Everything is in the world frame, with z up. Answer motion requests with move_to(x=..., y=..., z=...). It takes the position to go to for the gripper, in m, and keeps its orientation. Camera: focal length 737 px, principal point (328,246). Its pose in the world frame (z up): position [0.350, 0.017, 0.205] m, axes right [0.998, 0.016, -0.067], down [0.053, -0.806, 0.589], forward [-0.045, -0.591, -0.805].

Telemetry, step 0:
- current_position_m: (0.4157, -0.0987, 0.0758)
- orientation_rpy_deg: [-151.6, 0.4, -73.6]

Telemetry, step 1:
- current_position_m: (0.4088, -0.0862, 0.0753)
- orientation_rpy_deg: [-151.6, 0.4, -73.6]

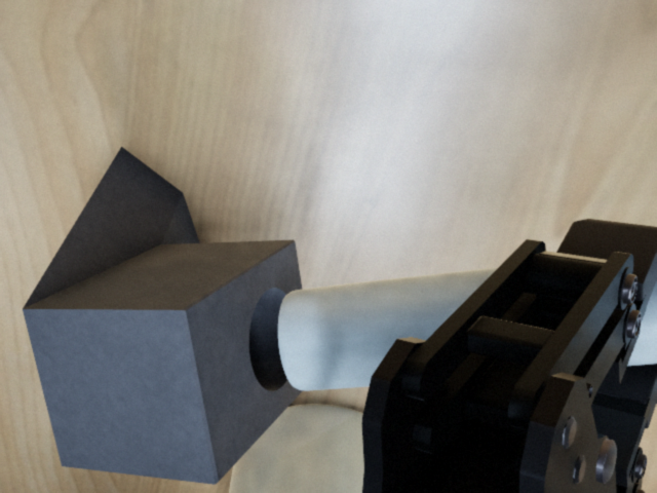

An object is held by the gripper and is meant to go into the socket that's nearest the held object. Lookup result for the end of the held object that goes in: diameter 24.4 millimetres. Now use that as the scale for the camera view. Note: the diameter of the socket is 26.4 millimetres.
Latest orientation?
[-151.6, 0.4, -73.6]
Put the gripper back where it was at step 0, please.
move_to(x=0.4157, y=-0.0987, z=0.0758)
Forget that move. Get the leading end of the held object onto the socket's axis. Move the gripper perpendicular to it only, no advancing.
move_to(x=0.4119, y=-0.0913, z=0.0693)
